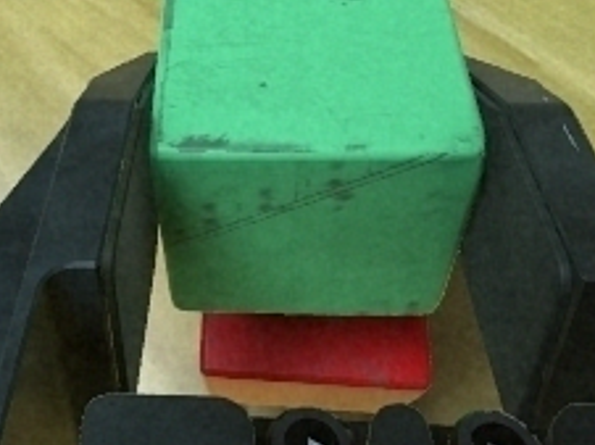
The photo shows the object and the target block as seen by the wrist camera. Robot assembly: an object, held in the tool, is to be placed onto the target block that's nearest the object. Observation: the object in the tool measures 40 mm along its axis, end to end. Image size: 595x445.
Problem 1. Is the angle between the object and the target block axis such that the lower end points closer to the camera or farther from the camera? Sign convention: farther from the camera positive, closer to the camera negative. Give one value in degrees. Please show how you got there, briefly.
If it were straight, the object would be seen about 19° from end-on
It's seen about 34° from end-on
Its top leans 34 - 19 = 15° farther from the camera, so its lower end points closer to the camera
=> -15

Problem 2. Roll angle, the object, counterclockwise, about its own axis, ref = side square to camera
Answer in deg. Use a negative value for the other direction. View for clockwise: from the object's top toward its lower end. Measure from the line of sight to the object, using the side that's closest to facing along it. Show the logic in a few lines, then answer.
Across its lower end, its midline runs from (177,205) to (418,207)
Square to the camera, that would run from (179,195) to (419,217)
So it's rolled about 6° counterclockwise
=> 6

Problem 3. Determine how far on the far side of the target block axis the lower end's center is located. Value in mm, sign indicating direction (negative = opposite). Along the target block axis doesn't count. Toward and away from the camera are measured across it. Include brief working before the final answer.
Lower end at (296,206), target block at (313,265)
Gap along the axis ≈ 17.0 mm
Pushed straight on, it lands at (292,235)
Its miss has a component of 23.9 px farther from the camera
Scale that way ≈ 5.3 px/mm
Offset = 23.9 / 5.3 = 4.5 mm
=> 4.5

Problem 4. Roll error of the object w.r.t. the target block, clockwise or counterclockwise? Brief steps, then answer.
Across its lower end, its midline runs from (177,205) to (418,207)
Matched to the target block, that would run from (178,201) to (418,210)
So it's rolled about 2° counterclockwise
=> Counterclockwise
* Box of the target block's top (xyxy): [197, 159, 435, 390]
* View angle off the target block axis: 15°
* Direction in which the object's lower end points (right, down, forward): [0.07, 0.71, 0.70]
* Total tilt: 16°
